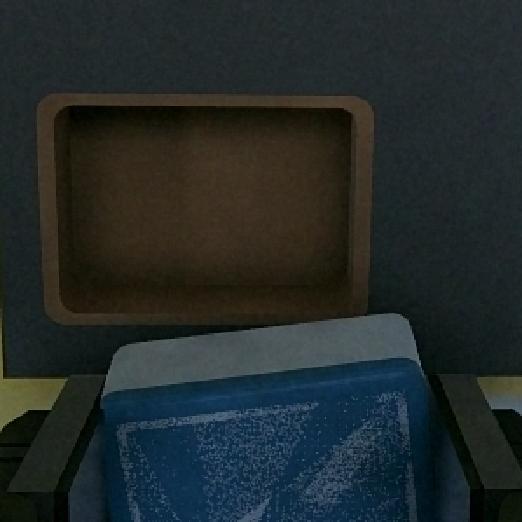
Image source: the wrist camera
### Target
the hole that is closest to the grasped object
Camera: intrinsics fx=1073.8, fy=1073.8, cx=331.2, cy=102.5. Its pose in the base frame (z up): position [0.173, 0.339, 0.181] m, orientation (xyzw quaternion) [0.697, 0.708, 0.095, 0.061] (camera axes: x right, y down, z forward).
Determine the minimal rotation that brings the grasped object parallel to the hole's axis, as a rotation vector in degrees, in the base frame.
[0, -2, 0]
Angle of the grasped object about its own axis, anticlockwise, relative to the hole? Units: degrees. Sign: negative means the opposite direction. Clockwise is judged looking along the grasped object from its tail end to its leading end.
7
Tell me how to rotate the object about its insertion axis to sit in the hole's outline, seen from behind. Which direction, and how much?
Clockwise, 7 degrees
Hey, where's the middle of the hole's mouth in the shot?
[206, 212]
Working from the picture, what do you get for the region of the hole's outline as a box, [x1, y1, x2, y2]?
[52, 105, 357, 313]
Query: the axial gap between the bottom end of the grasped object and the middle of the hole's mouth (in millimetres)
6.1
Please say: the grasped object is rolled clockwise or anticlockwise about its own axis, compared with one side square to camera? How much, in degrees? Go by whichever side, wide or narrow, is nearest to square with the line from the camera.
8° anticlockwise
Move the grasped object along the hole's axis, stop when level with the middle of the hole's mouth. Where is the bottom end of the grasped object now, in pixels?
[273, 397]
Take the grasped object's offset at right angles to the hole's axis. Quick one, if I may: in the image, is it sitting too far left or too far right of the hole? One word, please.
right
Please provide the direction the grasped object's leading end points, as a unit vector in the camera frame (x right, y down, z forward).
[-0.04, -0.25, 0.97]
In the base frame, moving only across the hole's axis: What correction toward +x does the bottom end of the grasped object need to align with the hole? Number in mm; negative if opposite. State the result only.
-29.5
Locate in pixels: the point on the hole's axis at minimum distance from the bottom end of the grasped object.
[203, 226]
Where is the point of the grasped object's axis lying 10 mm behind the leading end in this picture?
[272, 456]
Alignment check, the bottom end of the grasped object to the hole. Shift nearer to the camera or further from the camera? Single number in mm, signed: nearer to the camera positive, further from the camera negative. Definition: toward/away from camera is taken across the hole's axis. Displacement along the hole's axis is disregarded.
28.6
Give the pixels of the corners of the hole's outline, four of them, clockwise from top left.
[52, 105], [357, 108], [352, 313], [60, 313]
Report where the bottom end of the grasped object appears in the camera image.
[273, 417]
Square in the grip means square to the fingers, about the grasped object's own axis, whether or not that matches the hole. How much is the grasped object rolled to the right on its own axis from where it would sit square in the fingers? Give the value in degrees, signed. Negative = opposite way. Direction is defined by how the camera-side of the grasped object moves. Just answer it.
-7
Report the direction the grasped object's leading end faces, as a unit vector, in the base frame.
[-0.03, 0.00, -1.00]
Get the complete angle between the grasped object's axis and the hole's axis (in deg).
2
